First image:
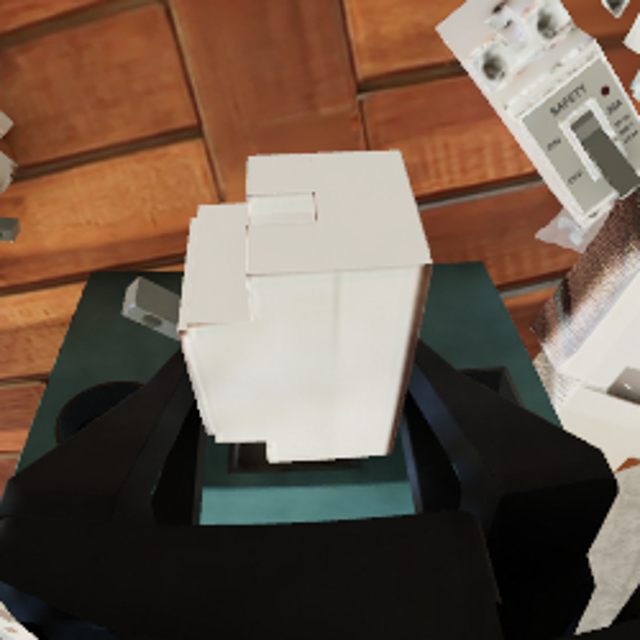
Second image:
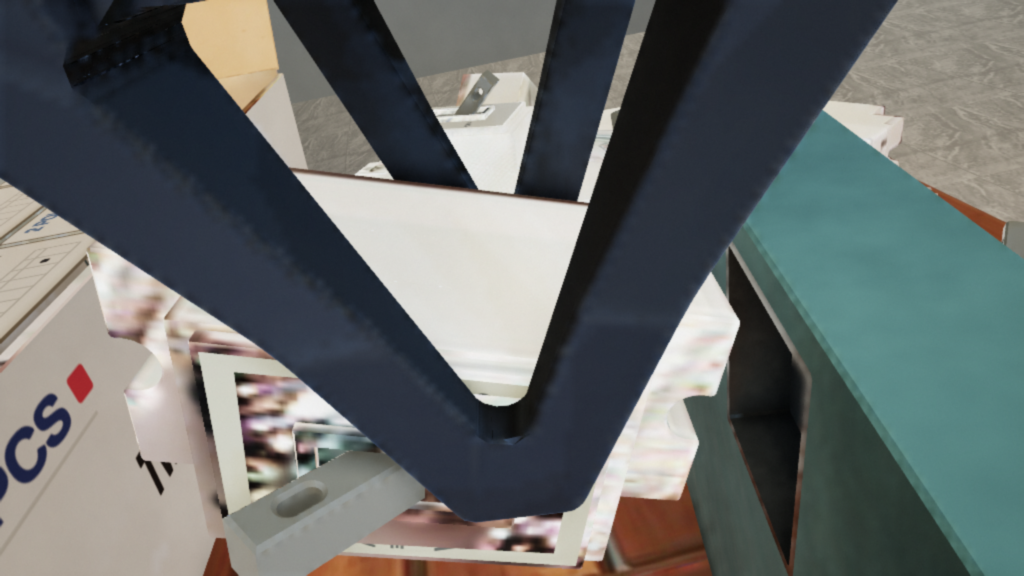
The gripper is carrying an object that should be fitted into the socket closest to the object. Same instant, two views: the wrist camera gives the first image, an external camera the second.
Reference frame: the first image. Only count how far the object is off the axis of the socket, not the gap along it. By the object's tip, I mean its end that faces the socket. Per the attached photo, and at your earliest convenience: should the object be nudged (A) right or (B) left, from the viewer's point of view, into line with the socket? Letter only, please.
B

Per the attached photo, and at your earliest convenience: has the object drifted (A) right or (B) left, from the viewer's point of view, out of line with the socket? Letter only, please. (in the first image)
A

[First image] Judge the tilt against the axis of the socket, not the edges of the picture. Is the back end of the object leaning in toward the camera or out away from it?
toward

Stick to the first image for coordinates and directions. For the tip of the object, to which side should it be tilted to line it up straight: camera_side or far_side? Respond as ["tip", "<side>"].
["tip", "camera_side"]

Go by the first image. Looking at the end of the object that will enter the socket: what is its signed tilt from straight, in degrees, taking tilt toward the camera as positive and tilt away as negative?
-16°

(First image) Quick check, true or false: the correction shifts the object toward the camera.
False

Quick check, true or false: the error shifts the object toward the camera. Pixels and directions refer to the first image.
True

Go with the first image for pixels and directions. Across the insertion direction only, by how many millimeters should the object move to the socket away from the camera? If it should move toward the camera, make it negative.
+2.4 mm
